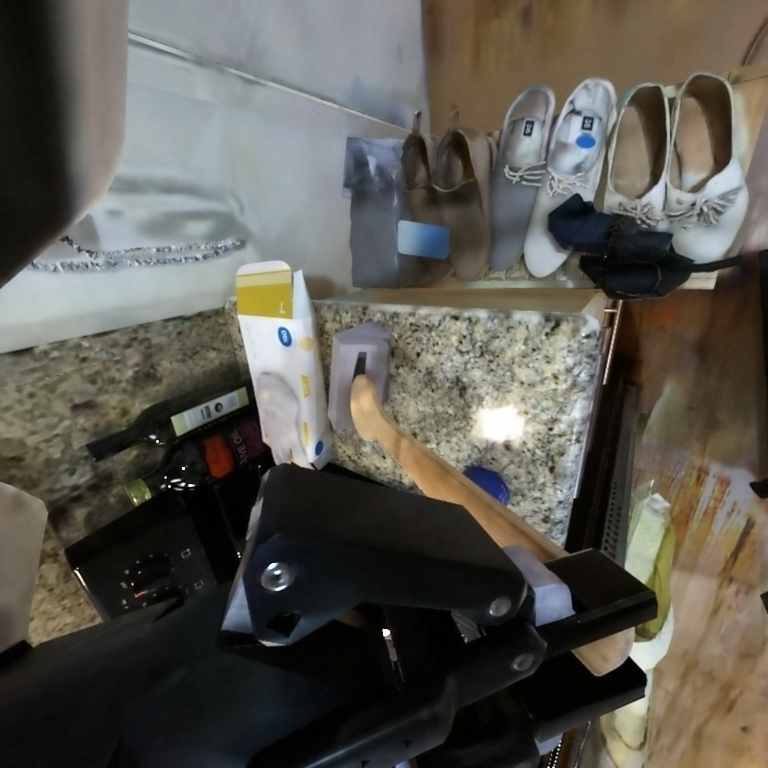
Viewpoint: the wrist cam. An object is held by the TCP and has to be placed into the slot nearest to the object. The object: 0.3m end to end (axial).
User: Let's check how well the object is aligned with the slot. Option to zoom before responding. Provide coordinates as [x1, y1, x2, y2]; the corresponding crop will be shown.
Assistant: [270, 320, 520, 570]
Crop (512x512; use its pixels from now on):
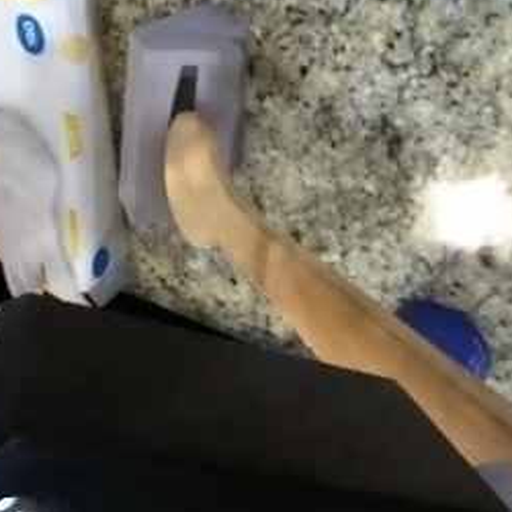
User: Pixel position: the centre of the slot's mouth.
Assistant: [180, 133]
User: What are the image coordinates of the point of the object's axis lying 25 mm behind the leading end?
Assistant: [181, 169]
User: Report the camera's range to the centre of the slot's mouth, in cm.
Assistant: 37.6 cm
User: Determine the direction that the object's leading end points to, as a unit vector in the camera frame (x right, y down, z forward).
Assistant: [-0.33, -0.21, 0.92]
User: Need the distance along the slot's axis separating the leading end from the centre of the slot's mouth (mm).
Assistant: 8.0
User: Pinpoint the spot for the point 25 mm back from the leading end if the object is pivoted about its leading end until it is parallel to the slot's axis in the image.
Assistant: [181, 176]
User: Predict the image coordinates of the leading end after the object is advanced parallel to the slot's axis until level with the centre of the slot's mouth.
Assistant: [165, 151]
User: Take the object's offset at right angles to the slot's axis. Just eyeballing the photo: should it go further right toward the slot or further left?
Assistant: It should go further right.
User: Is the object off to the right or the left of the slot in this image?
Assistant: The left
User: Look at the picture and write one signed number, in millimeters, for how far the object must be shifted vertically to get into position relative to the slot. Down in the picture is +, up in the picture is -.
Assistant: -9.3 mm
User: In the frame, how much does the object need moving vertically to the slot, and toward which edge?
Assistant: 9.3 mm, toward the top edge
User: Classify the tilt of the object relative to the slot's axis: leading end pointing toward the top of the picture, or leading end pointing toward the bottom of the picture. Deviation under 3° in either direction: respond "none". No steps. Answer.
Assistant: Down
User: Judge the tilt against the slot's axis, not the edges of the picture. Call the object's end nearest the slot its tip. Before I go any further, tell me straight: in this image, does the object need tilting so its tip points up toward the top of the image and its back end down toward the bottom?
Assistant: Yes
